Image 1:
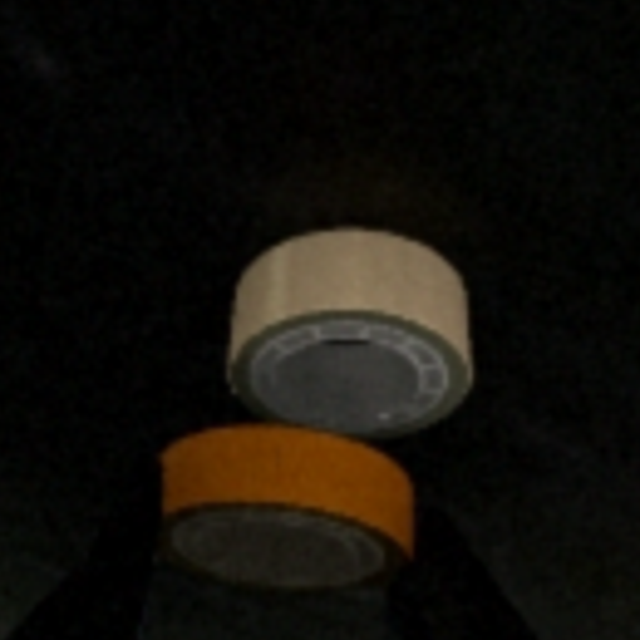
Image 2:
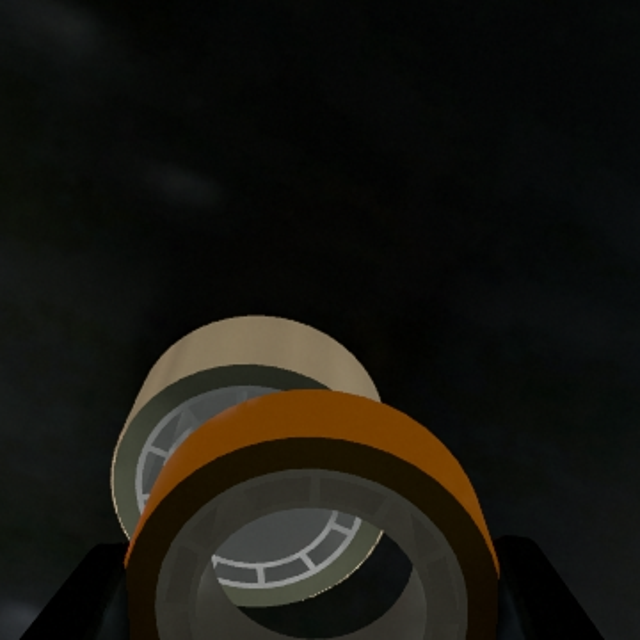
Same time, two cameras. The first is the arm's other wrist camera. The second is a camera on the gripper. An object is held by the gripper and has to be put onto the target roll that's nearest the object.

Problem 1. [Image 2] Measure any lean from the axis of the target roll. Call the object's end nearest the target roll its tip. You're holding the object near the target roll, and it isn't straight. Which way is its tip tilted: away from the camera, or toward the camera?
away
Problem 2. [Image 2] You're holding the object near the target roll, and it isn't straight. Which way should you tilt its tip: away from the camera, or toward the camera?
toward
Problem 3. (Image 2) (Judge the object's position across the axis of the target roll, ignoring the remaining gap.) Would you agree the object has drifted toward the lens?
Yes
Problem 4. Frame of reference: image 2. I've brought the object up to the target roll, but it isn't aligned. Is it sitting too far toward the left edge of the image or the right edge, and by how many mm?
The right edge, 9.1 mm
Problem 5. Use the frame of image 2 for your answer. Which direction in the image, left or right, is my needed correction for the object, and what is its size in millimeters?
Left, 9.1 mm
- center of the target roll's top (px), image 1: [346, 380]
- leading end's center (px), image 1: [281, 482]
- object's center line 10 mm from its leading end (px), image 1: [276, 538]
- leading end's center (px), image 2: [312, 549]
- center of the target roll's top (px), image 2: [250, 490]
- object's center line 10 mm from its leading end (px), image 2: [311, 600]
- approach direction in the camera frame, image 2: [0.03, -0.27, 0.96]
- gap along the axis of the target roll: 19.6 mm
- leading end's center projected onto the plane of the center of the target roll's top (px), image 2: [315, 461]
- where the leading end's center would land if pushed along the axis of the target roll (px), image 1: [286, 386]
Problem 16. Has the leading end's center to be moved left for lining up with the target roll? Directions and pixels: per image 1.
no
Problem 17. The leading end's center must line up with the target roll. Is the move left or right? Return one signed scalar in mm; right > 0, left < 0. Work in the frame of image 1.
10.5
